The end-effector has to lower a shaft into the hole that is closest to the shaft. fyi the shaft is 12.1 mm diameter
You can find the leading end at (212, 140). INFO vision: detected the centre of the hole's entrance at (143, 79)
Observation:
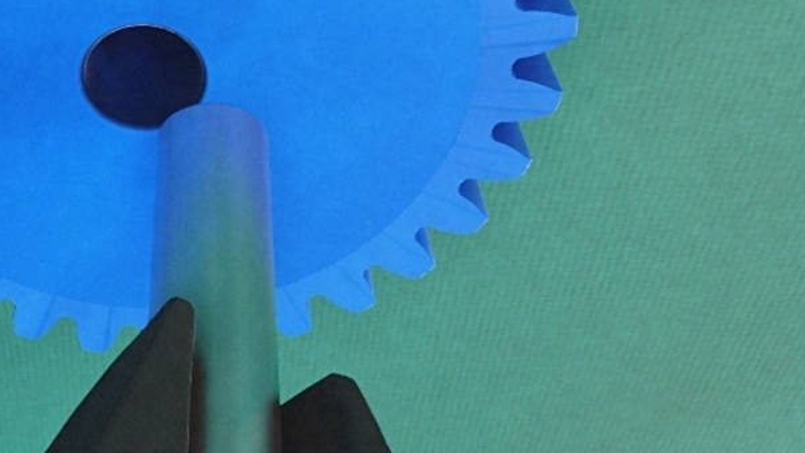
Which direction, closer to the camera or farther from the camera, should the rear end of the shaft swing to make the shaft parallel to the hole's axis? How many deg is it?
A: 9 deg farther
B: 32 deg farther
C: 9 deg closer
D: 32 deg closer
C
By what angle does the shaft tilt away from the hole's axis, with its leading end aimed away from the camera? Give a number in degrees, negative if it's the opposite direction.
-9
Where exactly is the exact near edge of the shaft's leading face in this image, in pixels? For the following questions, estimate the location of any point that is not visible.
(214, 100)
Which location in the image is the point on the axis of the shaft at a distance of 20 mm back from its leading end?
(212, 291)
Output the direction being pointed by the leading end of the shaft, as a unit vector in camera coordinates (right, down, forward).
[0.05, -0.76, 0.65]
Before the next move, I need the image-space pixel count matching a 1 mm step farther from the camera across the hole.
7.1
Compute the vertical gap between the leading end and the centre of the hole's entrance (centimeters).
1.15
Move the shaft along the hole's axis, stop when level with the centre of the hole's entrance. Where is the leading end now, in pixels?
(211, 80)
